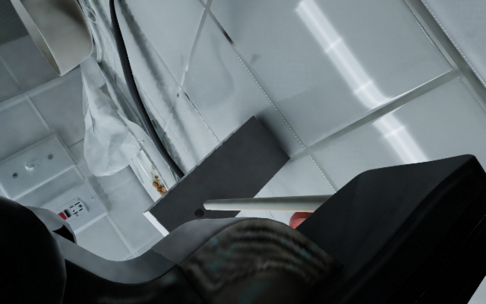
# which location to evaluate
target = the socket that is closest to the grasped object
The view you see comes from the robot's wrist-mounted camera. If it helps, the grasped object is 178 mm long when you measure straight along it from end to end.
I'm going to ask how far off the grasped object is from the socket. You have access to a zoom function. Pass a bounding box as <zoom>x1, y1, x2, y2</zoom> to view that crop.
<zoom>160, 150, 260, 250</zoom>
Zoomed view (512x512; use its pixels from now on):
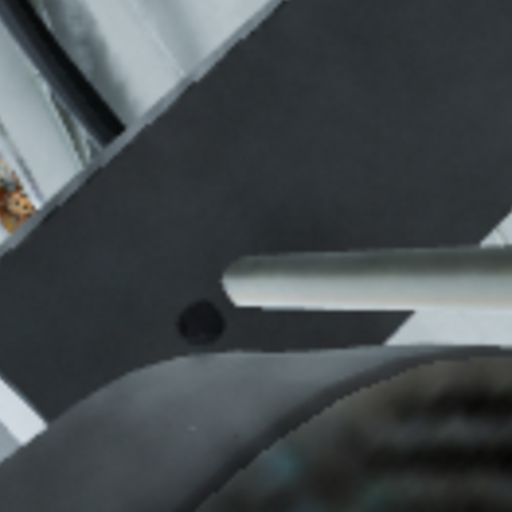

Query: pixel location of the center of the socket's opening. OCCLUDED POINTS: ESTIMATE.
[201, 324]

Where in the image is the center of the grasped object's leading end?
[246, 281]

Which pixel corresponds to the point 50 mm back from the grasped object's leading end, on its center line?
[439, 279]

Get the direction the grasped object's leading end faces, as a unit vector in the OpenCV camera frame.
[-0.36, 0.14, 0.92]

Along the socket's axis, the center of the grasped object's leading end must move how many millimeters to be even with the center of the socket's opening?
Can't tell exactly from nearly end-on: roughly 14 to 35 mm. A side view would help.

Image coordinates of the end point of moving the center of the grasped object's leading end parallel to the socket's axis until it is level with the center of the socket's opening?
[173, 296]

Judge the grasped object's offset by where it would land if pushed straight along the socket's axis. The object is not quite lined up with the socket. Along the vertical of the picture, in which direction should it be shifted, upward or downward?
Downward

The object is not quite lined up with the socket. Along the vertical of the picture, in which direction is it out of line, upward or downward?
Upward

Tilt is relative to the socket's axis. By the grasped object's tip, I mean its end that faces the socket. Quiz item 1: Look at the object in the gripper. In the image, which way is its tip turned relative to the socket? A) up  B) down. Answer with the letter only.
A

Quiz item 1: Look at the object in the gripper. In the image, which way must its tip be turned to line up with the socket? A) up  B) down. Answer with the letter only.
B
